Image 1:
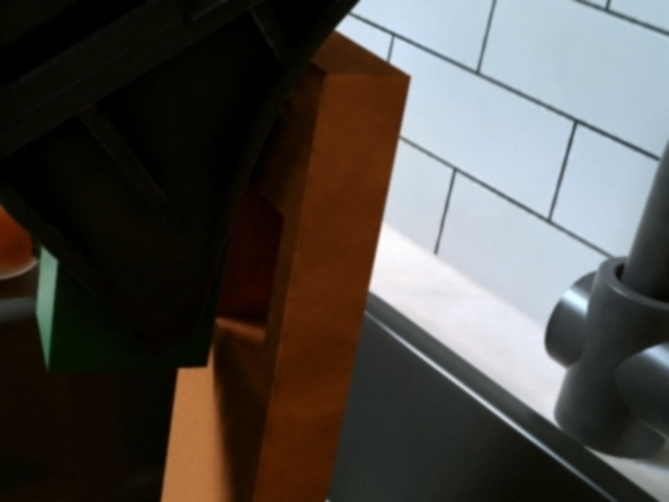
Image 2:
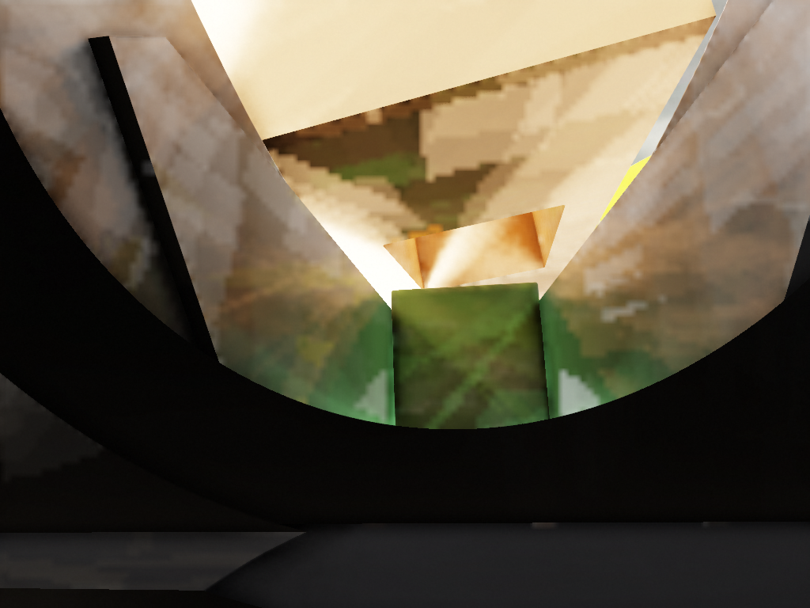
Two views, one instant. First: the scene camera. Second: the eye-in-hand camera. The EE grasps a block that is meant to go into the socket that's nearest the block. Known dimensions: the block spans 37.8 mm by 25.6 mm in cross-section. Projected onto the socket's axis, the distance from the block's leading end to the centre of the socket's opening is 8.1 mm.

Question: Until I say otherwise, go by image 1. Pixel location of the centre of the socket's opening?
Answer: (246, 271)
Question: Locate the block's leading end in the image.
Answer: (206, 275)
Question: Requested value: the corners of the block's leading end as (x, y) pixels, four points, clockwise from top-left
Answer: (206, 184), (230, 235), (207, 368), (185, 310)
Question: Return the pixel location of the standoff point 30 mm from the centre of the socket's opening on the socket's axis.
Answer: (128, 277)
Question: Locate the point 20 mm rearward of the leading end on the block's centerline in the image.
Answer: (126, 276)
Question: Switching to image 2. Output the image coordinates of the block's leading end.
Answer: (462, 303)
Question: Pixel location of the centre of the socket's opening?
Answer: (478, 258)
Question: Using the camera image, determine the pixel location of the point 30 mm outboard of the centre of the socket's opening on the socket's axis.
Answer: (506, 404)
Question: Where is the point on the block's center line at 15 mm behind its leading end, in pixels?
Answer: (466, 374)
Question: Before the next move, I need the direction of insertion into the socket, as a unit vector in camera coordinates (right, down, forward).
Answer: [-0.16, -0.97, 0.20]
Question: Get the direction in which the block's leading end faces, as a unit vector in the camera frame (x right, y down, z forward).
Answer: [-0.04, -0.98, 0.17]
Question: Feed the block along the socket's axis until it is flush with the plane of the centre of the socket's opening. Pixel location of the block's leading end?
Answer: (455, 267)
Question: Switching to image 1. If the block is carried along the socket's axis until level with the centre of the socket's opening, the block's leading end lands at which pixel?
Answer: (236, 274)
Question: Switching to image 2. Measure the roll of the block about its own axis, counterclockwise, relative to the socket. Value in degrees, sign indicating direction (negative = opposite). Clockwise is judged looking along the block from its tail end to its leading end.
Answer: -5.6
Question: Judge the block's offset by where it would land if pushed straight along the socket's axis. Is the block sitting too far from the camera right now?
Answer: Yes
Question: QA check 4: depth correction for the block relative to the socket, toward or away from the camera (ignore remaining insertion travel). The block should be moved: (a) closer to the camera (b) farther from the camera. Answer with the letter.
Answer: a
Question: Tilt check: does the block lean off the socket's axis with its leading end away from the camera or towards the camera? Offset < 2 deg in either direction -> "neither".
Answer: neither
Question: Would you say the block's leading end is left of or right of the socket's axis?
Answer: Left
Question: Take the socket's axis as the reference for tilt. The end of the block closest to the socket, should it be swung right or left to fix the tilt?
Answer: It should be swung left.
